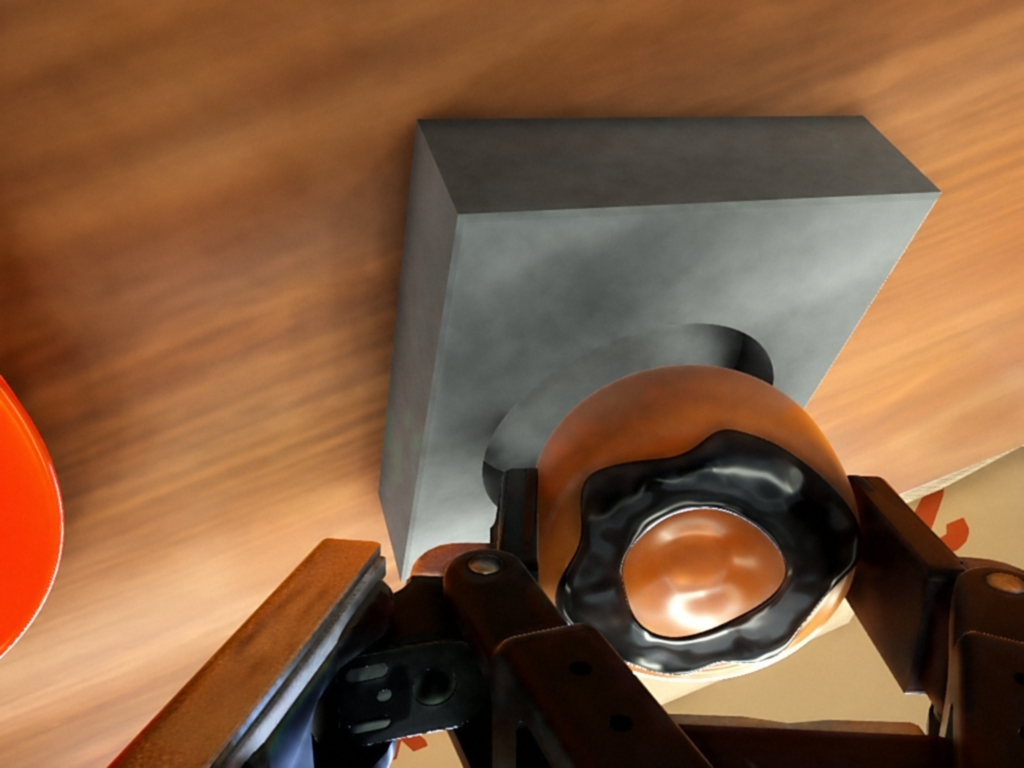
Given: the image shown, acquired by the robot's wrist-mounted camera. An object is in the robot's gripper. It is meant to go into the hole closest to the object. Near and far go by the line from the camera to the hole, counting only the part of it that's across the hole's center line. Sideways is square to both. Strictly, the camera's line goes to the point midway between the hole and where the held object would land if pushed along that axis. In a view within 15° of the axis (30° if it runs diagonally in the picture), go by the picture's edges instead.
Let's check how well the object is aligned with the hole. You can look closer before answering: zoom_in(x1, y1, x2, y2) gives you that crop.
zoom_in(320, 90, 860, 630)
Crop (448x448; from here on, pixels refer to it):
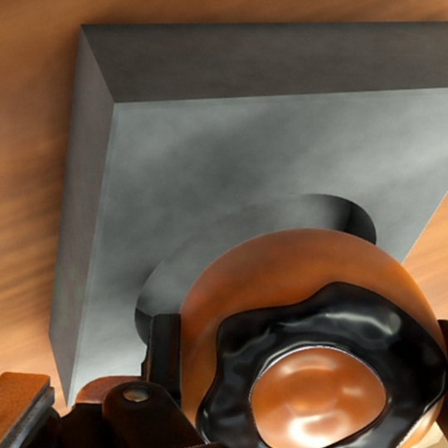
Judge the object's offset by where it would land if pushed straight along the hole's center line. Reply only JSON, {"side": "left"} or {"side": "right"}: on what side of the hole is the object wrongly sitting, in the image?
{"side": "right"}
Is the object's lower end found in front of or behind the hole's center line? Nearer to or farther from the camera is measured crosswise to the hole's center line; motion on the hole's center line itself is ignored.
Behind
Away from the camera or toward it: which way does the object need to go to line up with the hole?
toward
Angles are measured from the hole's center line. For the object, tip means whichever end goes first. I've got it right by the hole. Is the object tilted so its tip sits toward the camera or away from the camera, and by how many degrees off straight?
Tip away from the camera, 29.6°
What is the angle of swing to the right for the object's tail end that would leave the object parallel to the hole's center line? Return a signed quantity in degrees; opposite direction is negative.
8.4
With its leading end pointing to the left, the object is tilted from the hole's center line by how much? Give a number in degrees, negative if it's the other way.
-8.4
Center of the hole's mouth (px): (257, 287)
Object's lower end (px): (297, 333)
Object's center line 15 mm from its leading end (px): (306, 370)
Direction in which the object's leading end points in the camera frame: [0.04, -0.44, 0.90]
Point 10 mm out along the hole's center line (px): (273, 318)
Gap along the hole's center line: 15.3 mm
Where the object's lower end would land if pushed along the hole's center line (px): (272, 284)
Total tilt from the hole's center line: 30.7°
